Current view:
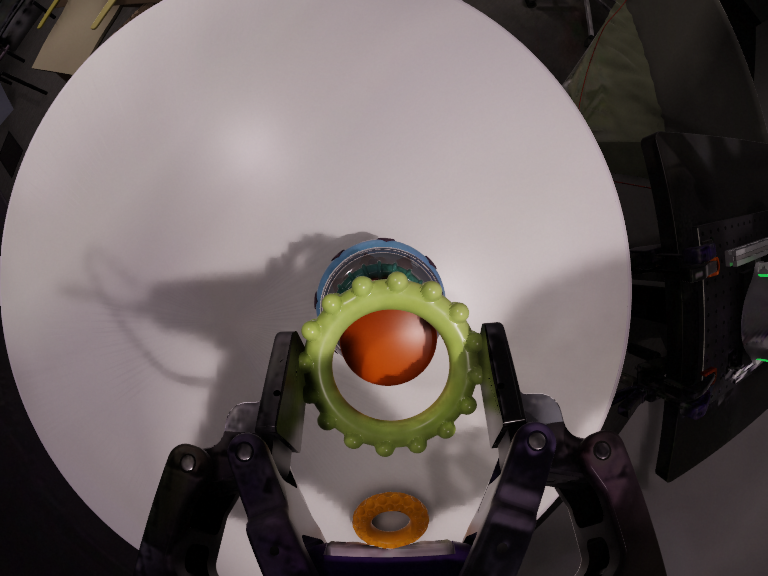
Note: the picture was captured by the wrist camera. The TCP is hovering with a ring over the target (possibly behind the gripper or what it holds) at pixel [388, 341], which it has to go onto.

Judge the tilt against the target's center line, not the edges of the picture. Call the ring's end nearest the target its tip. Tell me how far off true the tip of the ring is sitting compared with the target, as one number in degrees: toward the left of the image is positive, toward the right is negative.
-4°
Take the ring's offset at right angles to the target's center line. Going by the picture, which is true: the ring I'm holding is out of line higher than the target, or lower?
lower
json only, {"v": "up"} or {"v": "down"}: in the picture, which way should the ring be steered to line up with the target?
{"v": "up"}
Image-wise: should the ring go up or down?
Up
